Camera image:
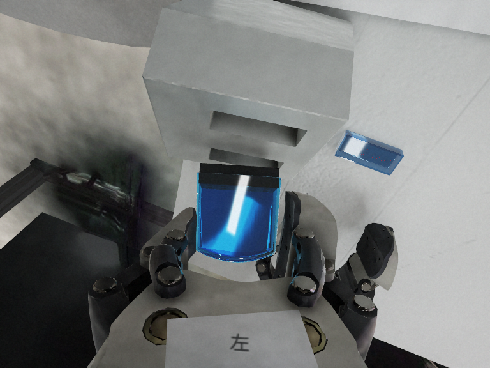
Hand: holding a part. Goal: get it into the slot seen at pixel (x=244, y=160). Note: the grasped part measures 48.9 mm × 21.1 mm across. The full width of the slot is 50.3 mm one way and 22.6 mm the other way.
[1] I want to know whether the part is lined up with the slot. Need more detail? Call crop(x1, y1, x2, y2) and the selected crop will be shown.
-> crop(160, 100, 370, 310)
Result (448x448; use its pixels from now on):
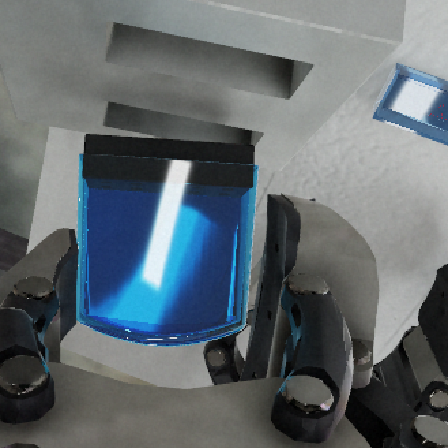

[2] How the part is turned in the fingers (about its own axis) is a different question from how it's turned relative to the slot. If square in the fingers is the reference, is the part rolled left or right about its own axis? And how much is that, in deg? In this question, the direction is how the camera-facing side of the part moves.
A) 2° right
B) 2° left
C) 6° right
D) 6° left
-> A

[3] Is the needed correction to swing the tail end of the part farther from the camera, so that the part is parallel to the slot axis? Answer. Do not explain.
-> No

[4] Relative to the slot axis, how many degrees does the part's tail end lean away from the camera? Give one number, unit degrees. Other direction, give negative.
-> +5

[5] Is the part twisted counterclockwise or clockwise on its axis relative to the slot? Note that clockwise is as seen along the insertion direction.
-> Counterclockwise

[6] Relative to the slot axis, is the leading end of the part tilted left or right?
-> Left

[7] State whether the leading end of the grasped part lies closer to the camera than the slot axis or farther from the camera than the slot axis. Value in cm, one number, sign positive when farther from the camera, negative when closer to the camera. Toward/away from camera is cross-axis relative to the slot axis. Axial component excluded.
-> -2.12

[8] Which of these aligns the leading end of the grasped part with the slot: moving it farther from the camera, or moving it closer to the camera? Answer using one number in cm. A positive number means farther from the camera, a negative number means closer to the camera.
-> +2.12

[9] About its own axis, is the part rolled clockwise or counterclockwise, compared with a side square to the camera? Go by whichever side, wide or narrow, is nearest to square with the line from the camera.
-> Clockwise
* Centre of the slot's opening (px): (180, 129)
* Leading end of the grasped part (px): (168, 144)
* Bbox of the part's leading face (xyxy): [85, 131, 254, 157]
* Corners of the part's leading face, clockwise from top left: (85, 131), (254, 142), (244, 157), (88, 146)
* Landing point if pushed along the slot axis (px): (176, 102)
